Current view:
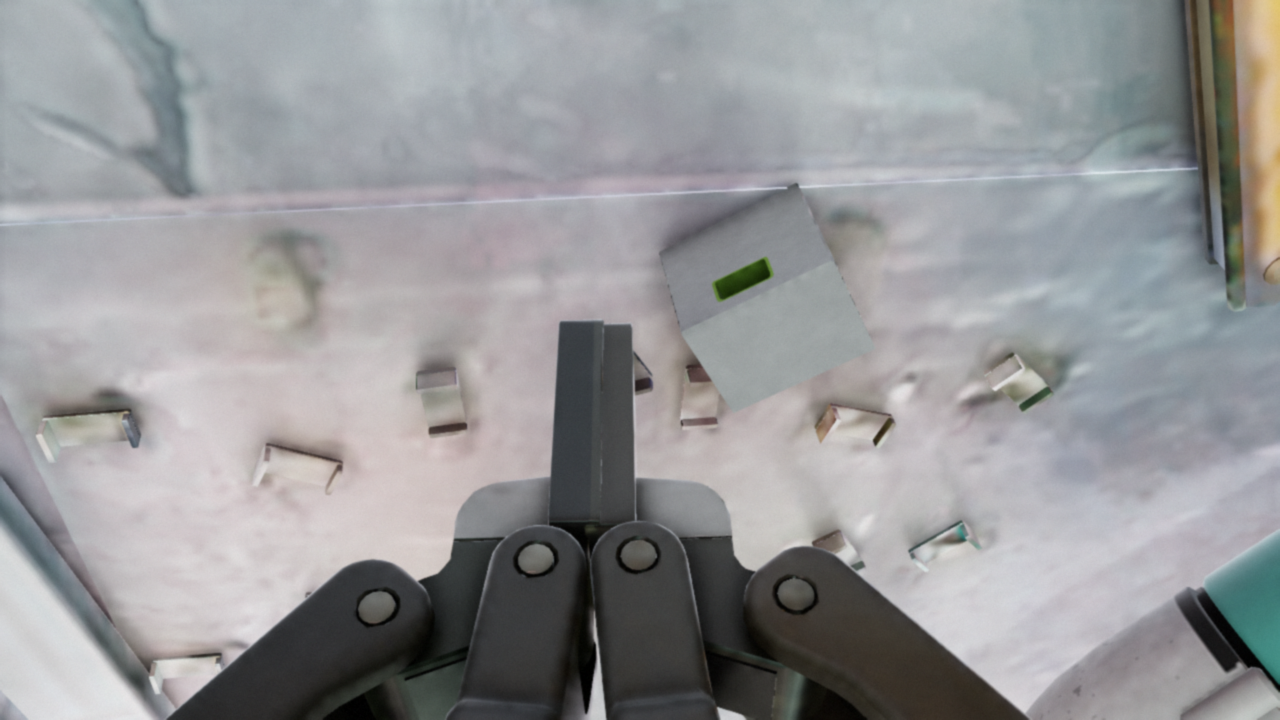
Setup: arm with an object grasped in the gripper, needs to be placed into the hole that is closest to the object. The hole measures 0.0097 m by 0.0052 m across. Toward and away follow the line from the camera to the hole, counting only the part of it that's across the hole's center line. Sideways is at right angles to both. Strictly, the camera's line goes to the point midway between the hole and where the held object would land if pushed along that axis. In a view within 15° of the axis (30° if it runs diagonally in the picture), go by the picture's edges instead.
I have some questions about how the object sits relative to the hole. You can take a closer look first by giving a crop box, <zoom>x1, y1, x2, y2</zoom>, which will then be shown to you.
<zoom>500, 160, 910, 570</zoom>
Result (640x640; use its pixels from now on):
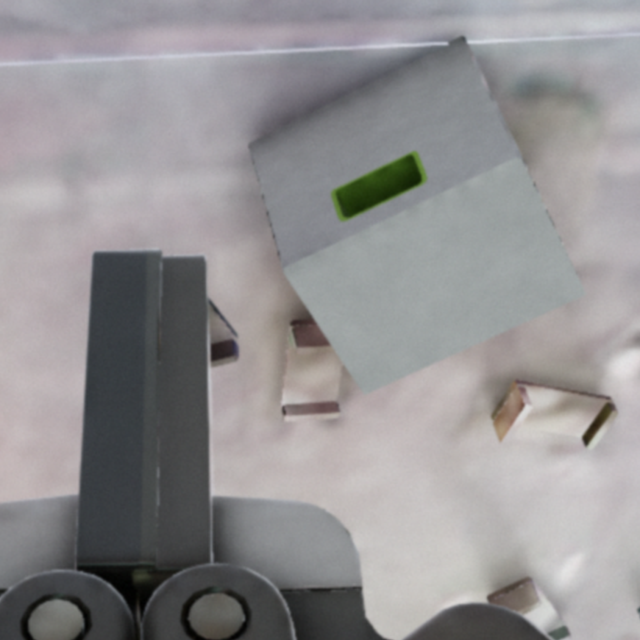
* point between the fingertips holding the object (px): (153,319)
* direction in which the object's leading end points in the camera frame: [0.41, 0.52, 0.75]
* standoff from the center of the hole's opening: 1.8 mm
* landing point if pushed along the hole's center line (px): (213,366)
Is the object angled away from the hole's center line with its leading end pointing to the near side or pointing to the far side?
far side
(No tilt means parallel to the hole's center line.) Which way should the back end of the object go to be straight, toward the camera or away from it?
Away from the camera, by 7.7°.
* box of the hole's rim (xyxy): [334, 153, 423, 220]
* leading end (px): (205,356)
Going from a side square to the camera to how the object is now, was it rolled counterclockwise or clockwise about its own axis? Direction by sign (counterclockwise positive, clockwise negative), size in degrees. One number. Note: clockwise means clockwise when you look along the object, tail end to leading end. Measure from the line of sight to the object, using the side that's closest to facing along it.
-32.3
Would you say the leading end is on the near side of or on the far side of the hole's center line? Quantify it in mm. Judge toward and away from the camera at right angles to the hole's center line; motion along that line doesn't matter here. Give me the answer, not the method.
near side, 9.9 mm
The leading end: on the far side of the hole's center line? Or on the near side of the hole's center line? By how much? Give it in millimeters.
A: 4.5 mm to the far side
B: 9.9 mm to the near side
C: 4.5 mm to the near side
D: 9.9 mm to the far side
B
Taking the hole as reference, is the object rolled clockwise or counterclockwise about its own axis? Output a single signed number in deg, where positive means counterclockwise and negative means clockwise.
-12.8
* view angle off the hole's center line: 49.4°
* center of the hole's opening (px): (378,186)
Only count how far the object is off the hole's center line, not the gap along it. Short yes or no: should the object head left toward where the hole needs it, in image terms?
No
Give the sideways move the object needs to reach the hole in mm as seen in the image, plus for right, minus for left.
+25.9 mm
